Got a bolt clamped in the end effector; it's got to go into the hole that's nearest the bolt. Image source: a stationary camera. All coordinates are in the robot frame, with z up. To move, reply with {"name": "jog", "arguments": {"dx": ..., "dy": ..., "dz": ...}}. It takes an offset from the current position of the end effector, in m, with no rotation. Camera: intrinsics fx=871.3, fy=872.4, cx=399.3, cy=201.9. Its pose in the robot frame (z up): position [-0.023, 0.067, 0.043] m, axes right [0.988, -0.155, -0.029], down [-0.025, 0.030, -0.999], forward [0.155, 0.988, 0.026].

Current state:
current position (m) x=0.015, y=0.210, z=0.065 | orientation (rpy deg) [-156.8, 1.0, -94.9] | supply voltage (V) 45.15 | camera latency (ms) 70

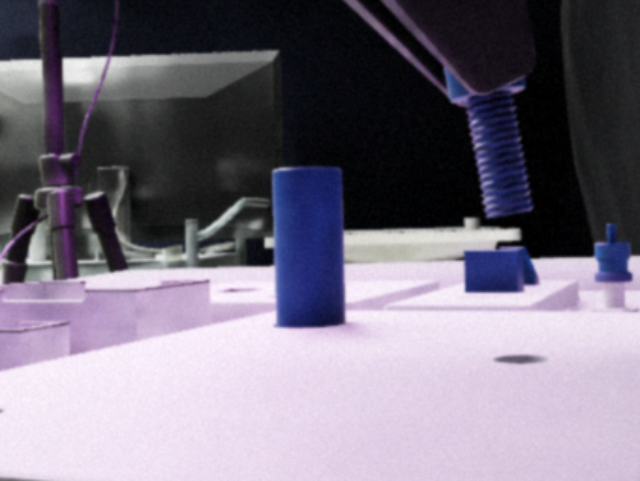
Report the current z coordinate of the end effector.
0.065 m
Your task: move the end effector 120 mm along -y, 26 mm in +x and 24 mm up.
{"name": "jog", "arguments": {"dx": 0.026, "dy": -0.120, "dz": 0.024}}
